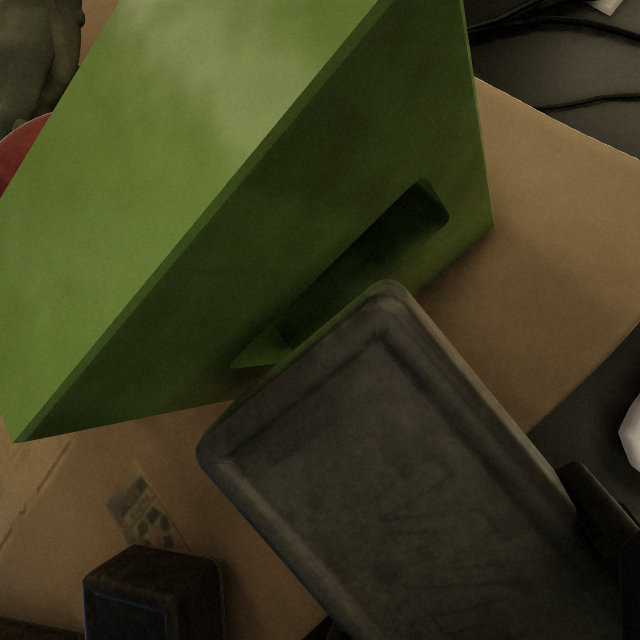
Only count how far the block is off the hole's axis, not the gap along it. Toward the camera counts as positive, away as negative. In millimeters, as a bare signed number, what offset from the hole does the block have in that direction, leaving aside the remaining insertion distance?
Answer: 4.5

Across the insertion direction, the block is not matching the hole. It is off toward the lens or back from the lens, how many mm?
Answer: Toward the lens, 4.5 mm.

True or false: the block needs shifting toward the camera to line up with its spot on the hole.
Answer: False

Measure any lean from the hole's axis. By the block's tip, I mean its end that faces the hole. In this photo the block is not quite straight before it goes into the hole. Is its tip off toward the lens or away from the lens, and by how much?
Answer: Toward the lens, 22°

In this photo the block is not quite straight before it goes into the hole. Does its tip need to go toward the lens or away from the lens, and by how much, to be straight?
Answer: Away from the lens, 22°

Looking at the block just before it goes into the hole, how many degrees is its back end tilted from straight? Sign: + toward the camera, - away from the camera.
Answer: -22°

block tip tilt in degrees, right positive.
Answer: -3

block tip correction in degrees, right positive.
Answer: 3

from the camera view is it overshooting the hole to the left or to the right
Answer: to the left

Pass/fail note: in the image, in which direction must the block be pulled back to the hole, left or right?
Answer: Right

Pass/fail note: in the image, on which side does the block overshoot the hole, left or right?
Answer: Left
